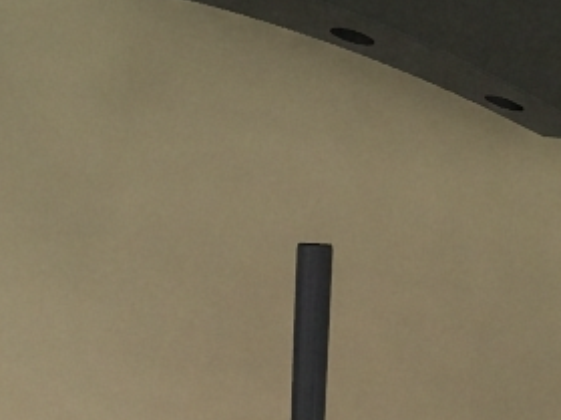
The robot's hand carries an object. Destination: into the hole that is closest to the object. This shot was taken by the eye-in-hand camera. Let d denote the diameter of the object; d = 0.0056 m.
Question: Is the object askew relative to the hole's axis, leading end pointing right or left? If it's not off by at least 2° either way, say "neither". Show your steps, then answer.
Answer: Leading end at (315, 243)
20 mm back along its center line: (309, 370)
If it were straight, that would be at (279, 364)
The difference has a component of 30.2 px right
At about 6.28 px/mm, that's 30.2 / 6.28 = 4.8 mm
Its back end leans asin(4.8 / 20) = 14° that way, so its leading end points left
Final answer: Left
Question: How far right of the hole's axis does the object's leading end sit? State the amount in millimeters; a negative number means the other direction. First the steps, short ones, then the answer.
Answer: Leading end at (315, 243), hole at (352, 36)
Gap along the axis ≈ 32.6 mm
Pushed straight in, it lands at (377, 44)
Its miss has a component of 25.9 px right
Scale that way ≈ 6.67 px/mm
Offset = 25.9 / 6.67 = 3.9 mm
Final answer: +3.9
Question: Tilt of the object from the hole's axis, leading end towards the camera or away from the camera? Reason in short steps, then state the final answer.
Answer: If it were straight, the object would be seen about 95° from end-on
It's seen about 91° from end-on
Its back end leans 95 - 91 = 4° towards the camera, so its leading end points away from the camera
Final answer: Away
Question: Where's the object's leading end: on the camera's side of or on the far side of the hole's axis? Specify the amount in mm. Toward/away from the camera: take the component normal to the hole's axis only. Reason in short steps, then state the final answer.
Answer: Leading end at (315, 243), hole at (352, 36)
Gap along the axis ≈ 32.6 mm
Pushed straight in, it lands at (377, 44)
Its miss has a component of 0.1 px away from the camera
Scale that way ≈ 1.76 px/mm
Offset = 0.1 / 1.76 = 0.1 mm
Final answer: Far side, 0.1 mm
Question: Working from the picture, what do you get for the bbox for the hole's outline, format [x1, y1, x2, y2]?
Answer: [329, 27, 374, 45]
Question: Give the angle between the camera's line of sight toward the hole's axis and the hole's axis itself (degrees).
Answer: 74°
